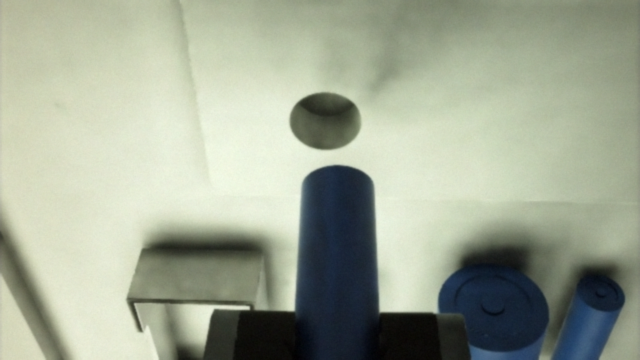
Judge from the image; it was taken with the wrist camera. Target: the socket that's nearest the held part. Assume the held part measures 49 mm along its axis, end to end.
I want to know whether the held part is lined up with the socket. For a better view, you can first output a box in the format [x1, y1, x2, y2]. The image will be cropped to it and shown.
[170, 0, 530, 360]
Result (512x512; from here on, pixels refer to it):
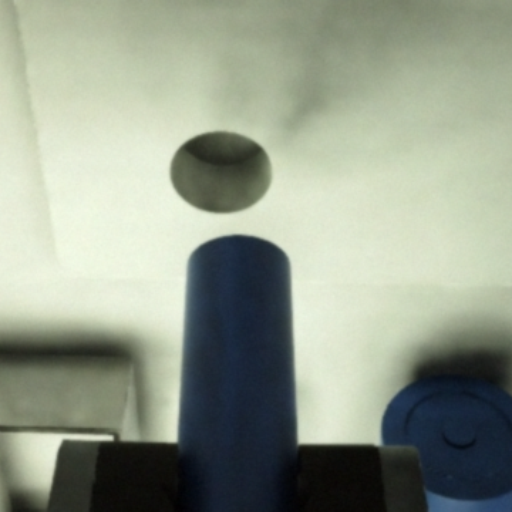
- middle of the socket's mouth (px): (221, 174)
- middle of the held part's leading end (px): (238, 266)
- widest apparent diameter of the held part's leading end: 104 px
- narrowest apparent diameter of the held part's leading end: 66 px
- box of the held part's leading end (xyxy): [186, 232, 290, 298]
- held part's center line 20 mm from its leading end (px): (237, 377)
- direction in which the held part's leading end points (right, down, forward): [0.02, -0.76, 0.64]
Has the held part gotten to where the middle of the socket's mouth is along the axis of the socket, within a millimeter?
no
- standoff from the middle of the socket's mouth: 20 mm
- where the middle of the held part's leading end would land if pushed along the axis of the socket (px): (240, 184)
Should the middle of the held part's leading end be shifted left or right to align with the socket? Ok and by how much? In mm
3 mm left
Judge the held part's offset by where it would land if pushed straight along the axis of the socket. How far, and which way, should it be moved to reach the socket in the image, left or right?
3 mm left
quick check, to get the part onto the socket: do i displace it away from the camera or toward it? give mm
toward the camera, 2 mm
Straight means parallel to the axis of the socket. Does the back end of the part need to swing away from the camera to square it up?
No
